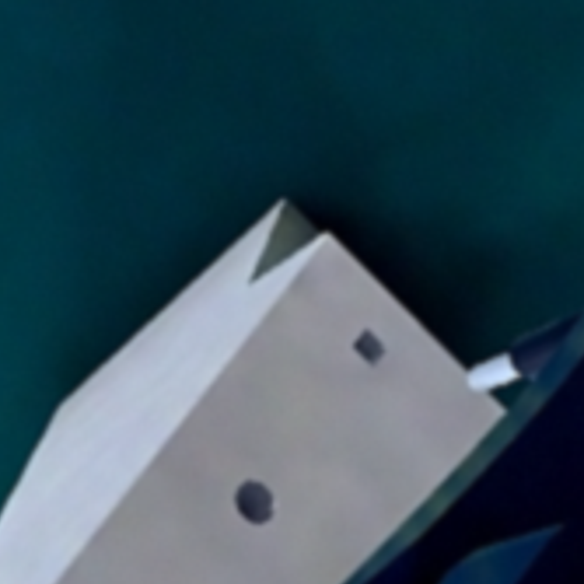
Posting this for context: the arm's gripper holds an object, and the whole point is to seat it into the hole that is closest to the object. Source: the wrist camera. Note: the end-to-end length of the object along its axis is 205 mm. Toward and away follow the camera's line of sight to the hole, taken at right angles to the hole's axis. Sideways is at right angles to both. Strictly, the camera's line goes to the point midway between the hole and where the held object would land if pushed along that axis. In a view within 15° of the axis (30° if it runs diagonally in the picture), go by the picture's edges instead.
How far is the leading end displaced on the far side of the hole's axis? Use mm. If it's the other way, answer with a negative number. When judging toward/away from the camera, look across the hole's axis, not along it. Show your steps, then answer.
Leading end at (478, 379), hole at (255, 502)
Gap along the axis ≈ 35.0 mm
Pushed straight in, it lands at (288, 488)
Its miss has a component of 35.7 px further from the camera
Scale that way ≈ 7.62 px/mm
Offset = 35.7 / 7.62 = 4.7 mm
Answer: 4.7
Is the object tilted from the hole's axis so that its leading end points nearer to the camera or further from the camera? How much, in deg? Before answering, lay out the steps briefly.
Leading end at (478, 379)
10 mm back along its center line: (528, 357)
If it were straight, that would be at (538, 344)
The difference has a component of 14.1 px nearer to the camera
At about 7.85 px/mm, that's 14.1 / 7.85 = 1.8 mm
Its back end leans asin(1.8 / 10) = 10° that way, so its leading end points further from the camera
Answer: further, 10°
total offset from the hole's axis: 4.7 mm
